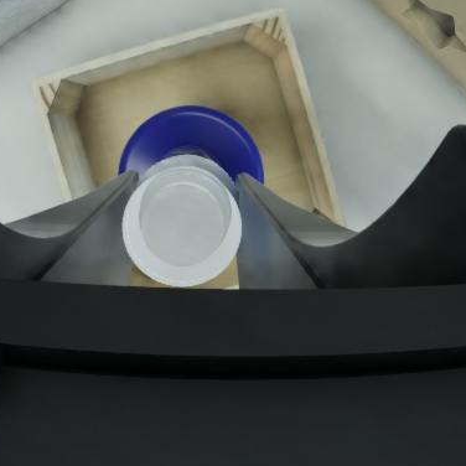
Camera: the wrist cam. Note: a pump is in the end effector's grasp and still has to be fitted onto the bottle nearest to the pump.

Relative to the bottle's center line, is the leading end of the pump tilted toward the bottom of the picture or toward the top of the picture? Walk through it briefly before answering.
Leading end at (186, 206)
50 mm back along its center line: (181, 229)
If it were straight, that would be at (175, 248)
The difference has a component of 19.8 px toward the top of the picture
At about 5.42 px/mm, that's 19.8 / 5.42 = 3.7 mm
Its tail end leans asin(3.7 / 50) = 4° that way, so its leading end points toward the bottom of the picture
Answer: down

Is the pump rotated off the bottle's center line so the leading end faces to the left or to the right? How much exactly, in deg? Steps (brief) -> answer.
Leading end at (186, 206)
50 mm back along its center line: (181, 229)
If it were straight, that would be at (175, 248)
The difference has a component of 6.5 px to the right
At about 5.56 px/mm, that's 6.5 / 5.56 = 1.2 mm
Its tail end leans asin(1.2 / 50) = 1° that way, so its leading end points to the left
Answer: left, 1 degree

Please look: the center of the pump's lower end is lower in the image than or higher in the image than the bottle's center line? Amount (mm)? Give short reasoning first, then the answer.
Leading end at (186, 206), bottle at (187, 186)
Gap along the axis ≈ 20.0 mm
Pushed straight on, it lands at (189, 196)
Its miss has a component of 9.5 px toward the bottom of the picture
Scale that way ≈ 3.24 px/mm
Offset = 9.5 / 3.24 = 2.9 mm
Answer: lower, 2.9 mm

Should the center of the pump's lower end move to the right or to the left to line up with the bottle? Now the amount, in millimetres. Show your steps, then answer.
Leading end at (186, 206), bottle at (187, 186)
Gap along the axis ≈ 20.0 mm
Pushed straight on, it lands at (189, 196)
Its miss has a component of 1.7 px to the right
Scale that way ≈ 3.27 px/mm
Offset = 1.7 / 3.27 = 0.5 mm
Answer: left, 0.5 mm

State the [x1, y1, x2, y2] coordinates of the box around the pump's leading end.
[135, 154, 238, 256]

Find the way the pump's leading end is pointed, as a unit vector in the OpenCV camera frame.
[0.03, 0.01, 1.00]
